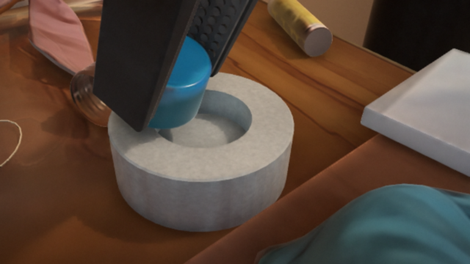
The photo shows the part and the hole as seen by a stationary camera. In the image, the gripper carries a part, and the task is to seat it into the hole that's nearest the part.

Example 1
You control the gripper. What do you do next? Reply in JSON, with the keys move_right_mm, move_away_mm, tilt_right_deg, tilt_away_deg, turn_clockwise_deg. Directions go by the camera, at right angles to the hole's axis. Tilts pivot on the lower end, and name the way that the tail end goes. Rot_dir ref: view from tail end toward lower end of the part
{"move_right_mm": 16.5, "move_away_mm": -5.7, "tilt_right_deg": -13, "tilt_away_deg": 13, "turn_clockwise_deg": 0}
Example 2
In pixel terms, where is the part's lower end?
(157, 96)
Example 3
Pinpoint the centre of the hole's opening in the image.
(202, 116)
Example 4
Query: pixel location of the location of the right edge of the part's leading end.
(199, 102)
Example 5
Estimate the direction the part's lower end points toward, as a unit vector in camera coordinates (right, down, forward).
[-0.29, 0.63, 0.72]
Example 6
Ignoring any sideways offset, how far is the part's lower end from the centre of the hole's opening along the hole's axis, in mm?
5.6 mm
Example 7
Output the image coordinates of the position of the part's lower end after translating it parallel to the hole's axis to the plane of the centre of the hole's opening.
(158, 109)
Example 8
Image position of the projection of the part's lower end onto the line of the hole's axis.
(202, 103)
